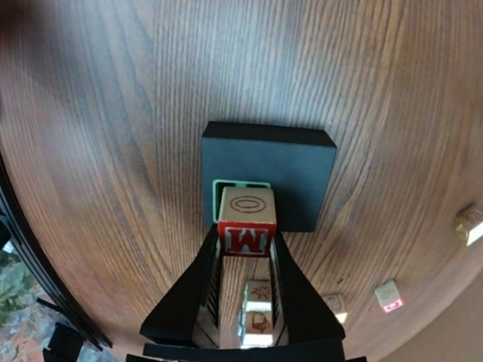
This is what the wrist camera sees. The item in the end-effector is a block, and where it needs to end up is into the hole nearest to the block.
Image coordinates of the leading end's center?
(247, 205)
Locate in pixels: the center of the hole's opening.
(240, 204)
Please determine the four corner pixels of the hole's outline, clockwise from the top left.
(215, 181), (268, 185), (262, 224), (215, 221)
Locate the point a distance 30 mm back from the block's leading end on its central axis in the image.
(246, 241)
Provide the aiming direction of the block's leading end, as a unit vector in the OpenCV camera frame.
[0.02, -0.54, 0.84]
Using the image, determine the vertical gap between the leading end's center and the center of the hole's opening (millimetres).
1.2 mm
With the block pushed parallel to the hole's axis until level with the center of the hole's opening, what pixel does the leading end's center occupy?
(247, 204)
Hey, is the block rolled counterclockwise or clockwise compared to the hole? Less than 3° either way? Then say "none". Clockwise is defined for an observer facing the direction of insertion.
none
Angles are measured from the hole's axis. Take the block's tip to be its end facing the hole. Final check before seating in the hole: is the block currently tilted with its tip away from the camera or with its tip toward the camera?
It is tilted with its tip 4° toward the camera.
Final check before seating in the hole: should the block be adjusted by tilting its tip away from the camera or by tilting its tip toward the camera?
It should be adjusted by tilting its tip 4° away from the camera.
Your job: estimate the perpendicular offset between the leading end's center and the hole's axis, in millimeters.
4.6 mm
